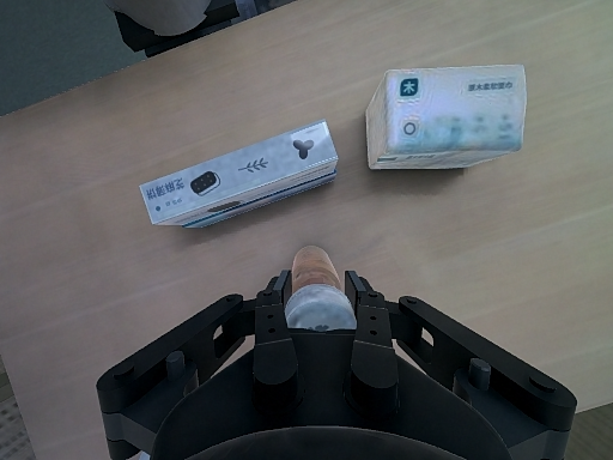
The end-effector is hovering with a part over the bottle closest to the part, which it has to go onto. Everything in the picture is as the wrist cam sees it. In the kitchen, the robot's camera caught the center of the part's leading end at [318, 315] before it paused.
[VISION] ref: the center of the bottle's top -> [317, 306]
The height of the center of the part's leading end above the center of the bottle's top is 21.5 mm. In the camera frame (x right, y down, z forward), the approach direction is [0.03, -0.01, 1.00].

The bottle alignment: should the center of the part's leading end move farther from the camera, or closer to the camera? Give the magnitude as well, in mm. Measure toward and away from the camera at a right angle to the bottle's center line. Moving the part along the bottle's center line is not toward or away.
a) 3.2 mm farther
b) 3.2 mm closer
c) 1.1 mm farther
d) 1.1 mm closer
a
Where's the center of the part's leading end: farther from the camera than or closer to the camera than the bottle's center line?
Closer
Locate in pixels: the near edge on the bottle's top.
[316, 281]
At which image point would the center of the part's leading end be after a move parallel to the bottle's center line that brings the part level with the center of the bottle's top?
[317, 302]
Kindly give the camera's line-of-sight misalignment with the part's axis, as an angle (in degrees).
33°
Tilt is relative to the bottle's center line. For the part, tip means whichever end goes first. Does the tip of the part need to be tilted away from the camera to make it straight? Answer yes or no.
yes
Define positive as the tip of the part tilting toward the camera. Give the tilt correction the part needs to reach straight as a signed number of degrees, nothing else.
-8
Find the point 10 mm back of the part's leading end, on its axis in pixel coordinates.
[319, 326]
